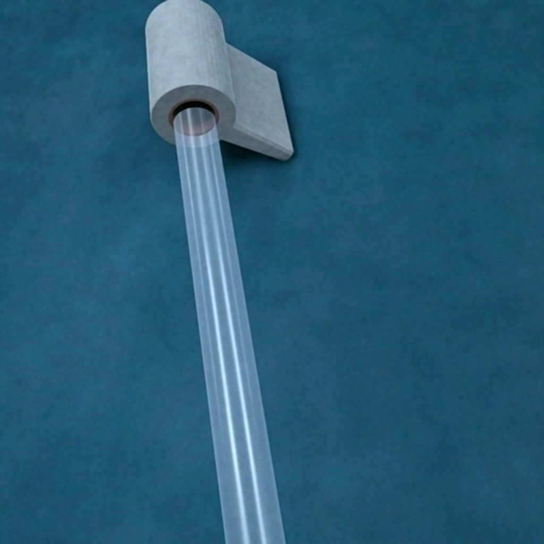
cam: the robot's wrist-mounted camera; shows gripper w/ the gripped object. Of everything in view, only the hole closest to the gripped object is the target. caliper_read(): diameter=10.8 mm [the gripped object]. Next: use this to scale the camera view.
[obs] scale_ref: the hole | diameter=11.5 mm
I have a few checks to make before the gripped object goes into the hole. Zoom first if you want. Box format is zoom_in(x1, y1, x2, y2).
zoom_in(90, 50, 280, 240)
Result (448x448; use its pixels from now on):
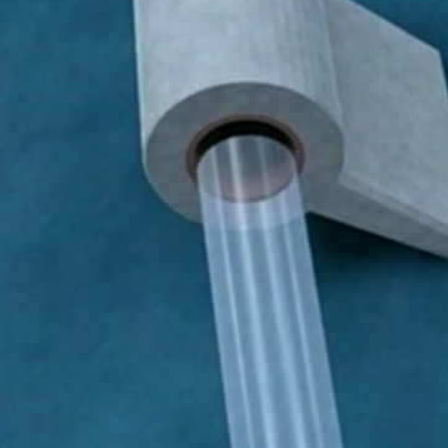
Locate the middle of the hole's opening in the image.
[245, 160]
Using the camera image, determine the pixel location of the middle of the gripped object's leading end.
[246, 170]
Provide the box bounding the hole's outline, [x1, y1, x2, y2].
[193, 120, 297, 197]
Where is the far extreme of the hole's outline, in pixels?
[249, 198]
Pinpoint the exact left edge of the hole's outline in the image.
[193, 164]
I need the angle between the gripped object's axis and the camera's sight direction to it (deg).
48
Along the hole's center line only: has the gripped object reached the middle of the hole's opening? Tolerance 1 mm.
Yes
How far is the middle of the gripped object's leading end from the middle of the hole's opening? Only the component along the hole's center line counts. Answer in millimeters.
0.5 mm
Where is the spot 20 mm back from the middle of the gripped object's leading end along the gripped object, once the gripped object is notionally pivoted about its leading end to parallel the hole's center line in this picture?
[261, 308]
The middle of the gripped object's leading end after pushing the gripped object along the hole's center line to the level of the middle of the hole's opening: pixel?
[246, 167]
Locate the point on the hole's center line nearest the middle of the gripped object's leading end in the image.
[246, 163]
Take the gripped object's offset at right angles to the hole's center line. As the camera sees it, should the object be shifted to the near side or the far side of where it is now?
the near side
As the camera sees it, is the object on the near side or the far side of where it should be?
the far side
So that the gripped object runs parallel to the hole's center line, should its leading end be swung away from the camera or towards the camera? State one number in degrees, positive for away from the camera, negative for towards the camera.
4
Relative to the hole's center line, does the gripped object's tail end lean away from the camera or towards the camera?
Away
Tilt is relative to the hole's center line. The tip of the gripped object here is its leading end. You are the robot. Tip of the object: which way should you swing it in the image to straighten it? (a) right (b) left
a
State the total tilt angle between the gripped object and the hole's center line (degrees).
4
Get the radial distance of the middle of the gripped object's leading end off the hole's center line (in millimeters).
1.1
